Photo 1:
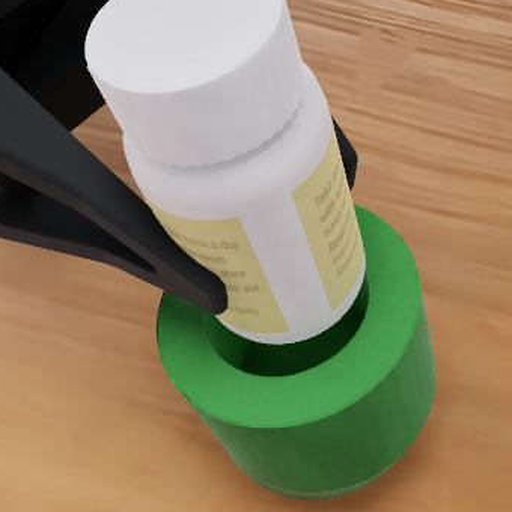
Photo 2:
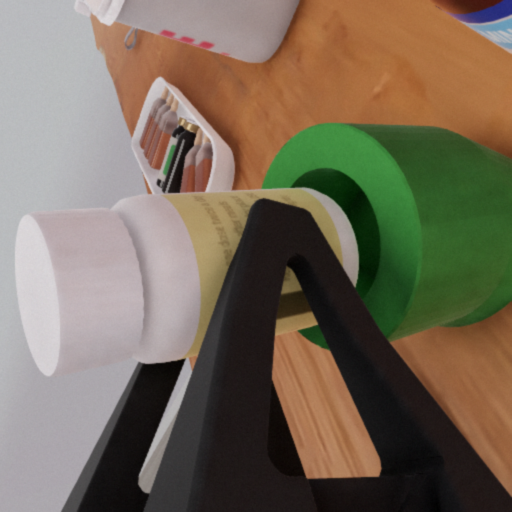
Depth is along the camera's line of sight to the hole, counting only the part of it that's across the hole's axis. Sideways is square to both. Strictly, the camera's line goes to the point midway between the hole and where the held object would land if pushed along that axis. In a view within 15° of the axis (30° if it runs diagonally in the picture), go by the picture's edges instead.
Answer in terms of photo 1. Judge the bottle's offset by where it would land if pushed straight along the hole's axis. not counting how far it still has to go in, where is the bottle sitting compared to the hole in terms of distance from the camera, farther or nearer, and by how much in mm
farther, 4 mm
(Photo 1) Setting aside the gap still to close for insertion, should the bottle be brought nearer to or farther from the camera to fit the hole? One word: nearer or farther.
nearer
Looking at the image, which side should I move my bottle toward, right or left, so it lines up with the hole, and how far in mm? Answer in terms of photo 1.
Left, 3 mm
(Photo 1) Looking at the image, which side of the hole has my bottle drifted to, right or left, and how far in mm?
Right, 3 mm
